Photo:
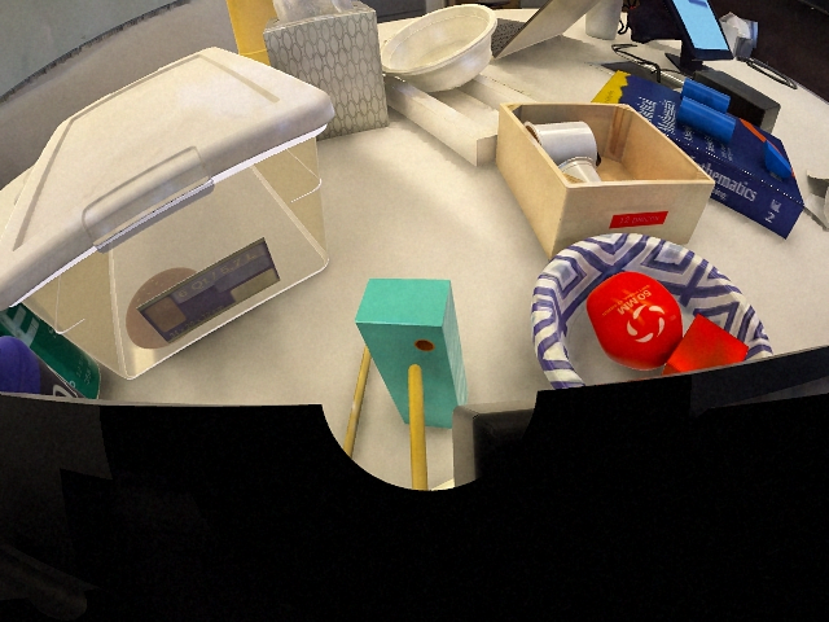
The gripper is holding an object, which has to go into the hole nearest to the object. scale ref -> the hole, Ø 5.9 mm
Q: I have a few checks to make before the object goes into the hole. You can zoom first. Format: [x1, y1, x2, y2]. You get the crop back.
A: [360, 310, 490, 440]
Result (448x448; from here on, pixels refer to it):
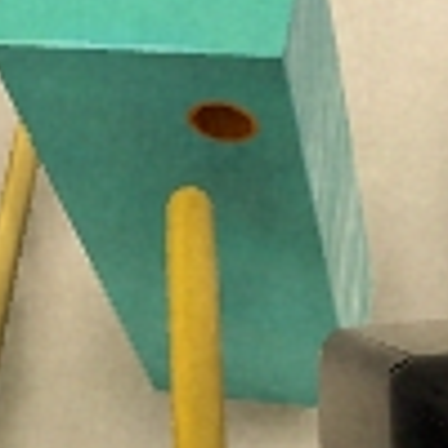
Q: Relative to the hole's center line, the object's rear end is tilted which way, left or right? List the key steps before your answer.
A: Leading end at [189, 195]
10 mm back along its center line: [193, 284]
If it were straight, that would be at [169, 282]
The difference has a component of 23.0 px right
At about 10.4 px/mm, that's 23.0 / 10.4 = 2.2 mm
Its rear end leans asin(2.2 / 10) = 13° that way, so its leading end points left
Final answer: Right
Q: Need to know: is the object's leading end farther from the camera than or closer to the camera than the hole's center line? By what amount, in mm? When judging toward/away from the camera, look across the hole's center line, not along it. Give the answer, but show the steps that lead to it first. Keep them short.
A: Leading end at [189, 195], hole at [222, 122]
Gap along the axis ≈ 6.5 mm
Pushed straight in, it lands at [201, 142]
Its miss has a component of 24.1 px farther from the camera
Scale that way ≈ 5.22 px/mm
Offset = 24.1 / 5.22 = 4.6 mm
Final answer: Farther, 4.6 mm
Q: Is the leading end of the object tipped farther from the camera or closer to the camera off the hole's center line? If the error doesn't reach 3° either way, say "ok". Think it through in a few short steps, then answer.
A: If it were straight, the object would be seen about 61° from end-on
It's seen about 60° from end-on
Its rear end leans 61 - 60 = 1° closer to the camera, so its leading end points farther from the camera
Final answer: ok
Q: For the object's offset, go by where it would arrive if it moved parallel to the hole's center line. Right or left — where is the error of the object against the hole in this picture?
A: Left
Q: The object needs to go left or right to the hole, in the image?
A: Right
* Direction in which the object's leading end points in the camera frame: [-0.03, -0.78, 0.62]
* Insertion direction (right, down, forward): [0.19, -0.77, 0.60]
